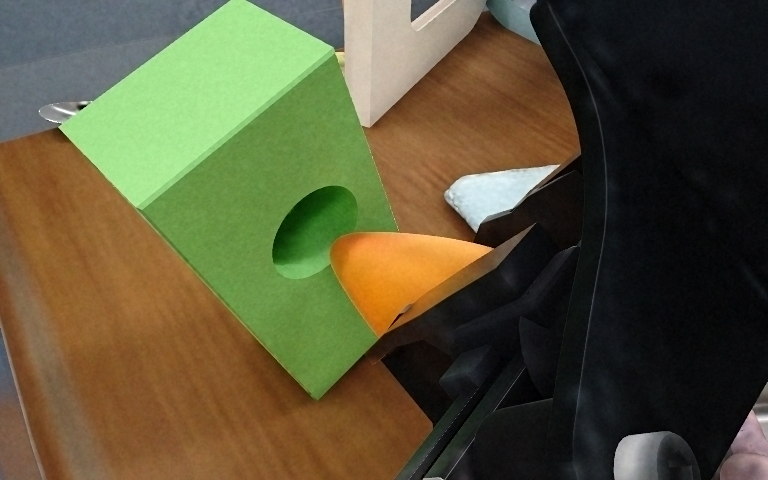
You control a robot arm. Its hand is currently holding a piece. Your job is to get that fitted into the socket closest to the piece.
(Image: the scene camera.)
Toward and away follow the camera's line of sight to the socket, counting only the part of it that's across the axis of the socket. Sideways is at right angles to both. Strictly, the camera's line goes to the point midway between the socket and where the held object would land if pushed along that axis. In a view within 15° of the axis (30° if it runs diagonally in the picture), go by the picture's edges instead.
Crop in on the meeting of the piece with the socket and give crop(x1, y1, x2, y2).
crop(220, 150, 460, 390)
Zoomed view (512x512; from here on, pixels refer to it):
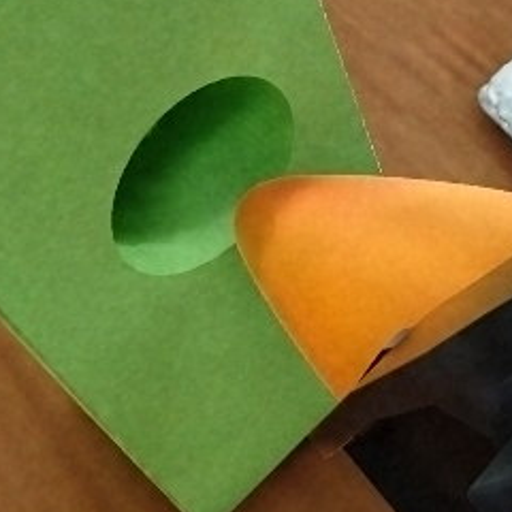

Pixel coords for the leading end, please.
x=245, y=205

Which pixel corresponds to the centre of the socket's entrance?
x=207, y=178

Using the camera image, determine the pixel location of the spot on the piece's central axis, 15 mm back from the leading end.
x=349, y=264

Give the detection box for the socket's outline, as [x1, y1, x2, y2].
[112, 75, 293, 274]

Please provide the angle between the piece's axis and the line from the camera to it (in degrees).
55.7

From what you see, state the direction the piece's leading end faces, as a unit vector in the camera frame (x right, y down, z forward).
[-0.76, -0.40, 0.51]

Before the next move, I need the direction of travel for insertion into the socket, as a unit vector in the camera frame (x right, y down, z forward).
[-0.68, -0.51, 0.53]

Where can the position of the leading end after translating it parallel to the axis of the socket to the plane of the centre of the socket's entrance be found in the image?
x=221, y=186

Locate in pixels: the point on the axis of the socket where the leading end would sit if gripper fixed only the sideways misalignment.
x=230, y=197

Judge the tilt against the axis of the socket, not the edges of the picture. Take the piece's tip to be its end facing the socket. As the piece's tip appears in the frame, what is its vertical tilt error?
Tip tilted down

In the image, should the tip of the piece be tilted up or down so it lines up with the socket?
up

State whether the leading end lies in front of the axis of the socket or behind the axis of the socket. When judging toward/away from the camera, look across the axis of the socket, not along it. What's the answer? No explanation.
Behind

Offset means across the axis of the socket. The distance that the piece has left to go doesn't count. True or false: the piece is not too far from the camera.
False

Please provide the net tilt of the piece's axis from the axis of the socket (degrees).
7.7
